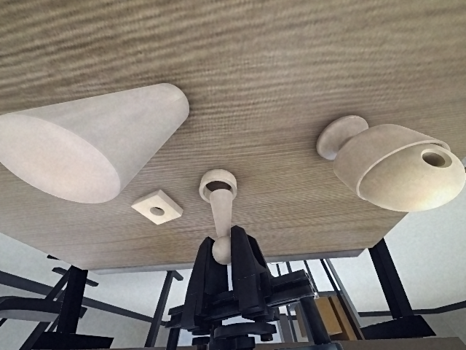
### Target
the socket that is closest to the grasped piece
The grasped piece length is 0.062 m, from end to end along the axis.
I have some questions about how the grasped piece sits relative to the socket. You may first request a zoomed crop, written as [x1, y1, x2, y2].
[130, 130, 280, 280]
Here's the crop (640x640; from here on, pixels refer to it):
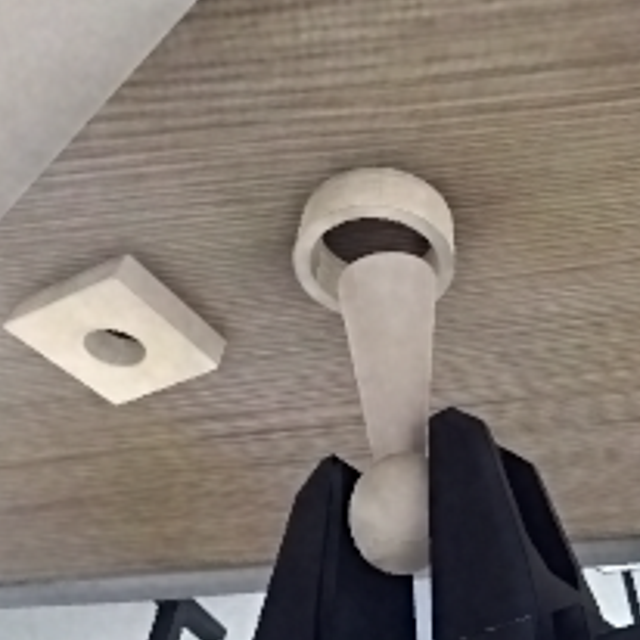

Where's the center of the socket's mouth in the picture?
(374, 267)

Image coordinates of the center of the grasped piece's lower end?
(387, 282)

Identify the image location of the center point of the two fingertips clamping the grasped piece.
(414, 459)

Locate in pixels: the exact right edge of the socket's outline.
(438, 272)

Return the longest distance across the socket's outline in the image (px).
129

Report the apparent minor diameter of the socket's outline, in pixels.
92

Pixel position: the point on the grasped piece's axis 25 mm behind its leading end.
(393, 375)

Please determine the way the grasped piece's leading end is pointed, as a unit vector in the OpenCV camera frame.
[-0.12, -0.69, 0.71]

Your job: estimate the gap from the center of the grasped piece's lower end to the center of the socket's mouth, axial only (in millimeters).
5

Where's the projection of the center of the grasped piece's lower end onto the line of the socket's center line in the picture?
(372, 283)

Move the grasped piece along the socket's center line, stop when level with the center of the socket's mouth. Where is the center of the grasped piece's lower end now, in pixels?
(388, 267)

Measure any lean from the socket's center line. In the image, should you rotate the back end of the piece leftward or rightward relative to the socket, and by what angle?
Leftward, 7°

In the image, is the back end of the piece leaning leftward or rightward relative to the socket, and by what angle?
Rightward, 7°

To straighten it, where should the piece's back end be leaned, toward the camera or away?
It should be leaned toward the camera.

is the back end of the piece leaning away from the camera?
yes

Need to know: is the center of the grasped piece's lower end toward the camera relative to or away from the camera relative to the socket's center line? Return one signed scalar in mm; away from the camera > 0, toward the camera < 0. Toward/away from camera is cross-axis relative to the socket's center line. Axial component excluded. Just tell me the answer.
0
